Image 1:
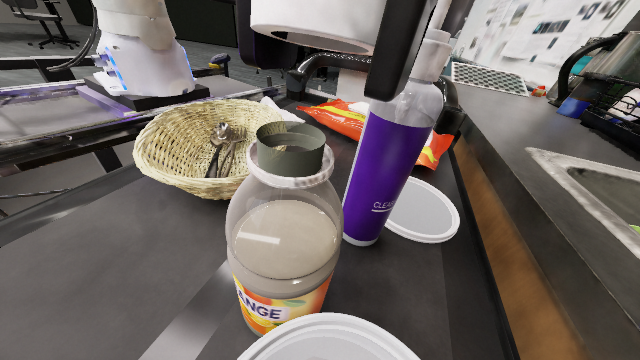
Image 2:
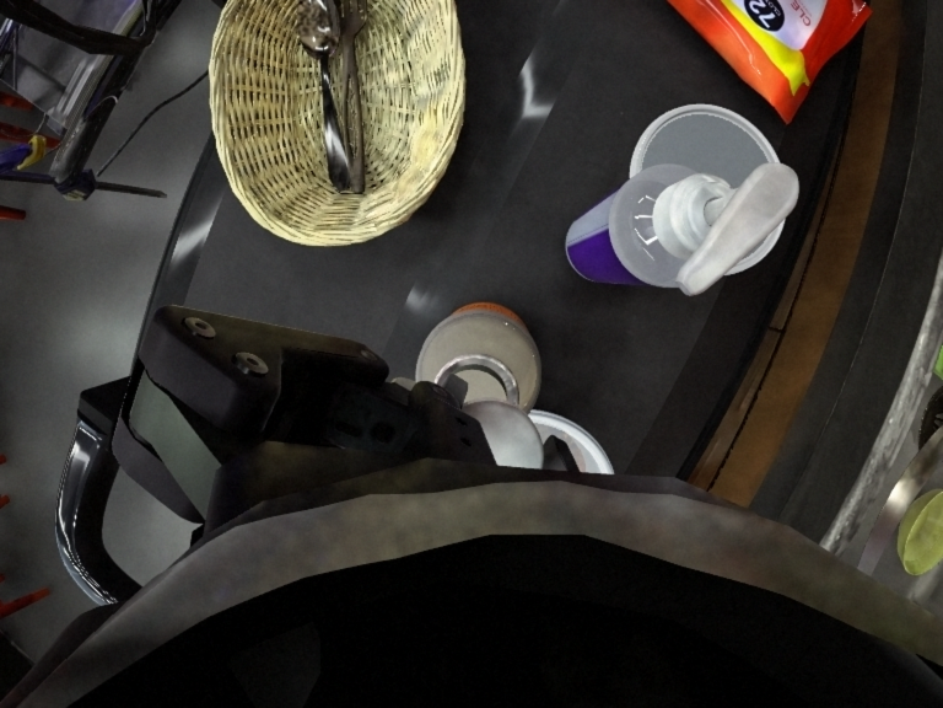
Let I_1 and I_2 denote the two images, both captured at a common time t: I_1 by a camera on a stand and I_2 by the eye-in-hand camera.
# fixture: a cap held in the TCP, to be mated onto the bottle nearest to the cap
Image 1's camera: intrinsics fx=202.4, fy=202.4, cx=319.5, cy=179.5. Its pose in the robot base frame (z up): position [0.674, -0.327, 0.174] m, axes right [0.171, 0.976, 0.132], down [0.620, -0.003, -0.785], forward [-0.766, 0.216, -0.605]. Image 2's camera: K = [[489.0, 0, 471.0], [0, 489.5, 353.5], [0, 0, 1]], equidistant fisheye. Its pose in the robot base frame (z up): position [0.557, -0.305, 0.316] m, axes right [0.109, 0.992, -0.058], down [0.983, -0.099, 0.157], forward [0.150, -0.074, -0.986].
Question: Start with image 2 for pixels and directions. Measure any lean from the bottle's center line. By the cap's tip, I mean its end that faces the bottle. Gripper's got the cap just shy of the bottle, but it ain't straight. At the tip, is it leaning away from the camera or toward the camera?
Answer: Away
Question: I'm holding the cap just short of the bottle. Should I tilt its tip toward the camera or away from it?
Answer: Toward the camera.
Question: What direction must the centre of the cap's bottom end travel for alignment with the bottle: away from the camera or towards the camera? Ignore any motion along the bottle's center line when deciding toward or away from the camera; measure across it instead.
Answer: Towards
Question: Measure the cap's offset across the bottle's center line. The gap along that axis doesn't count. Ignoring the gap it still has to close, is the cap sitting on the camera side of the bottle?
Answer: No
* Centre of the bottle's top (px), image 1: (292, 151)
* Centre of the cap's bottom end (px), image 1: (320, 43)
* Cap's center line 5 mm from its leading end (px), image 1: (323, 20)
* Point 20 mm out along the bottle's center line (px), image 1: (295, 100)
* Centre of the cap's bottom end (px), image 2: (486, 452)
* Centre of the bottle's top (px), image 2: (475, 400)
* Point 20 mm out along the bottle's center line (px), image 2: (472, 414)
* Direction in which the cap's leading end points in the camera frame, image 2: [0.02, -0.01, 1.00]
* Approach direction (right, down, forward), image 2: [0.06, -0.16, 0.99]
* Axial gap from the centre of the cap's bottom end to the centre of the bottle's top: 37 mm
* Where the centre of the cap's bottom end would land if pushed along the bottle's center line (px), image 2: (489, 419)
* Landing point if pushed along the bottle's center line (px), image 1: (307, 163)
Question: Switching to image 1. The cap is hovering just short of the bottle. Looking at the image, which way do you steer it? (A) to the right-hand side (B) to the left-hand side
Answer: B
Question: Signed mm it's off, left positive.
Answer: -6 mm
